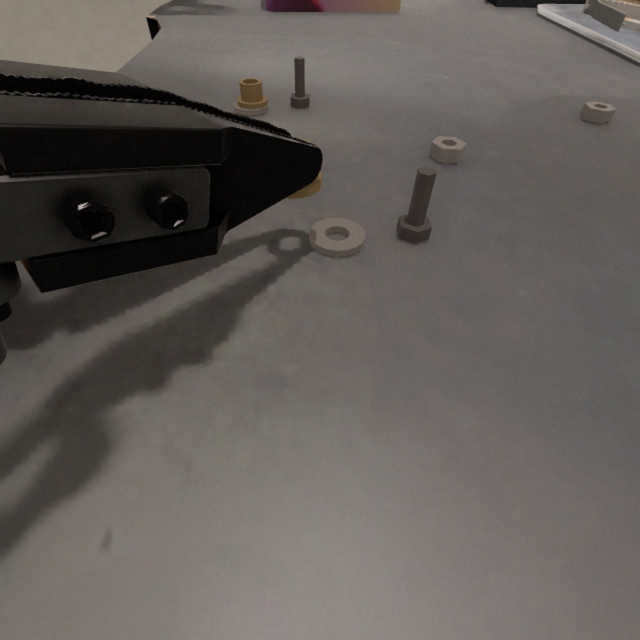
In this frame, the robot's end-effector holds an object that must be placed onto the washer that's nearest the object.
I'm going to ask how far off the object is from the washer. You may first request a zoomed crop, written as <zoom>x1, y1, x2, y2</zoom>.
<zoom>140, 40, 410, 310</zoom>
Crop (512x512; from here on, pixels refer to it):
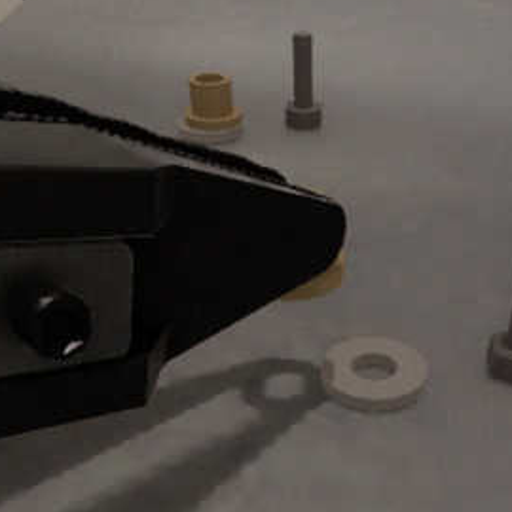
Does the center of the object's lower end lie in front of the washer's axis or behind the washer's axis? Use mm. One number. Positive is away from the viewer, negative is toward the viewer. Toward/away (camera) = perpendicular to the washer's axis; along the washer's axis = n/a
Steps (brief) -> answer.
Bottom at (292, 272), washer at (374, 366)
Gap along the axis ≈ 15.9 mm
Pushed straight on, it lands at (295, 375)
Its miss has a component of 10.6 px toward the viewer
Scale that way ≈ 4.01 px/mm
Offset = 10.6 / 4.01 = 2.6 mm
So: -2.6
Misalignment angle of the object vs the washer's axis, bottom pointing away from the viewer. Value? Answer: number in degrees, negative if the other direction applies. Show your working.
If it were straight, the object would be seen about 62° from end-on
It's seen about 62° from end-on
Its upper end leans 62 - 62 = 0°
So: 0
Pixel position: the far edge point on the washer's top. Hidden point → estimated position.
(372, 336)
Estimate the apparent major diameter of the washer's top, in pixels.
107 px
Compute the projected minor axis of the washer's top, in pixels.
62 px
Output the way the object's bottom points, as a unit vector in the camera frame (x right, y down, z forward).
[0.00, 0.68, 0.74]
